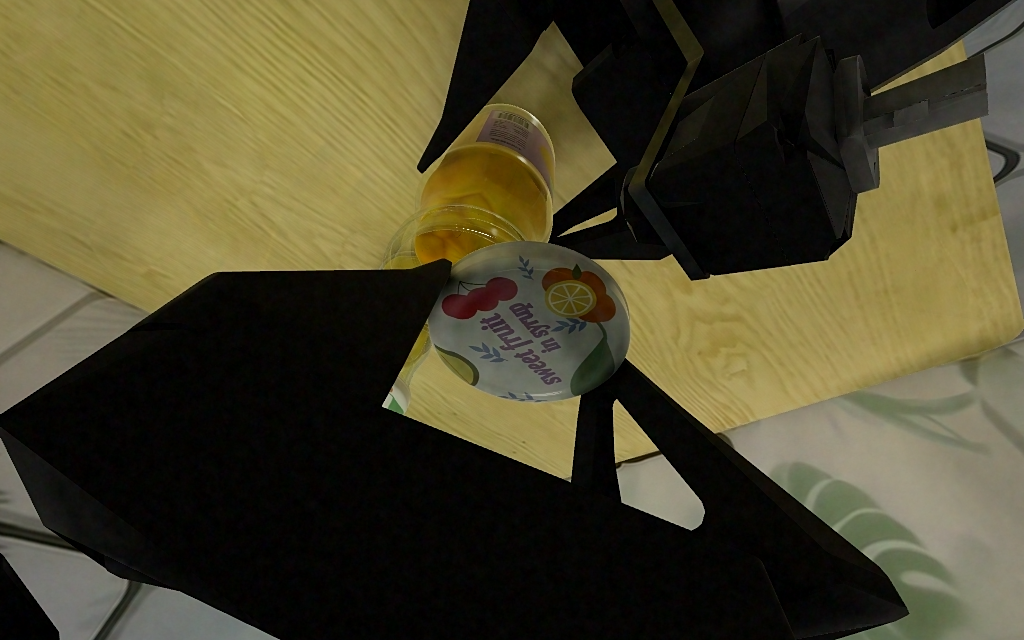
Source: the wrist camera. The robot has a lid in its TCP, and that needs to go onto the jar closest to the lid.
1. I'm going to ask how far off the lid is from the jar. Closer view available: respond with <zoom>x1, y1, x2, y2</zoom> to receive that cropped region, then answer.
<zoom>280, 0, 830, 550</zoom>
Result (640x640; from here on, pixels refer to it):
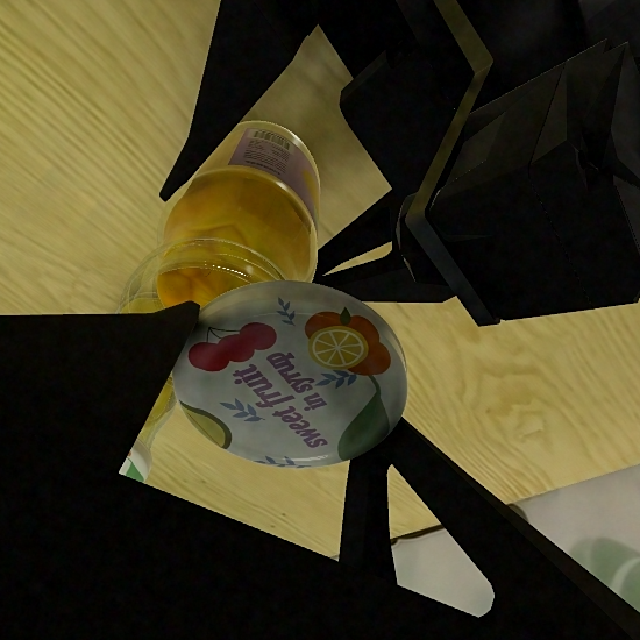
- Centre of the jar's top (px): (208, 341)
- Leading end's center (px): (288, 378)
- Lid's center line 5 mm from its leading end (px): (287, 391)
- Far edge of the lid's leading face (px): (267, 445)
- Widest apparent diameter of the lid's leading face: 229 px
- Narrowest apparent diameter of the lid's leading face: 169 px
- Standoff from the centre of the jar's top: 15.5 mm
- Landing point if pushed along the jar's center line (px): (292, 341)
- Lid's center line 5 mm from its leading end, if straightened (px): (287, 392)
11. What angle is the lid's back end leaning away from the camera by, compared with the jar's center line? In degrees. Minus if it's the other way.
-0.9
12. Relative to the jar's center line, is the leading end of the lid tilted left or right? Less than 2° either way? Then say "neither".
neither
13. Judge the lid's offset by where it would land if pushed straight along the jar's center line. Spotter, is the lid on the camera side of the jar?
Yes
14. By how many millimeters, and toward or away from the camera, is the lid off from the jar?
6.8 mm toward the camera.
